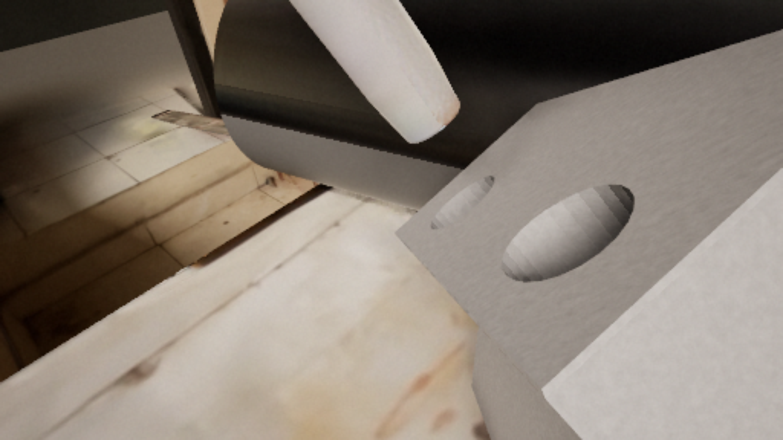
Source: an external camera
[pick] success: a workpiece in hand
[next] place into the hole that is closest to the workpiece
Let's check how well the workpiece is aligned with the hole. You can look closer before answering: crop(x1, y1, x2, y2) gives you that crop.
crop(300, 0, 640, 340)
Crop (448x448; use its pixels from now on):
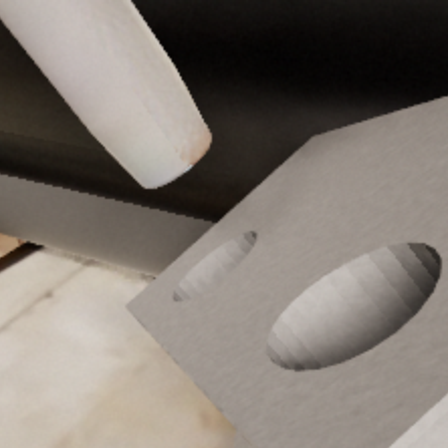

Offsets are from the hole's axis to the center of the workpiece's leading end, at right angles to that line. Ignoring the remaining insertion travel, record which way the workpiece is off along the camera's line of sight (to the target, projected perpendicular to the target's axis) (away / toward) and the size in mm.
Toward, 7.4 mm

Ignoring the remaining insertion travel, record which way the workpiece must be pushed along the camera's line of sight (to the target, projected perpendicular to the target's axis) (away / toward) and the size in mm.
Away, 7.4 mm

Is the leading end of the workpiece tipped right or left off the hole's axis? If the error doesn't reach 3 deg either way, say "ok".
ok

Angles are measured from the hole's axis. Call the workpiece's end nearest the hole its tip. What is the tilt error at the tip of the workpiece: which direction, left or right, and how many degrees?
Left, 2°

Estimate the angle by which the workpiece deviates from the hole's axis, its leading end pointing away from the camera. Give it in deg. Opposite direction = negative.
+12

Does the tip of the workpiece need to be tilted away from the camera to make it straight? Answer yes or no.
no

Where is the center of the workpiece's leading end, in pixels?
x=178, y=166

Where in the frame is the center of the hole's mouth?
x=212, y=267

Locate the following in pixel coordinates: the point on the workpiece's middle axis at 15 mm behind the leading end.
x=117, y=84

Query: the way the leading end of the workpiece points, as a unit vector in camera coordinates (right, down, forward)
[0.61, 0.69, 0.38]

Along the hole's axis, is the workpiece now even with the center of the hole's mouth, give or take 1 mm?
No

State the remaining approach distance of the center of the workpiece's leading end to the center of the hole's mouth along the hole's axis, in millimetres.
17.6 mm

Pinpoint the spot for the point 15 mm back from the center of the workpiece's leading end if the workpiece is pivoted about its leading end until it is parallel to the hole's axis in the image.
x=112, y=87

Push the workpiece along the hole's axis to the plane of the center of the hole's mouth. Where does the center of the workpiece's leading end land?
x=250, y=252
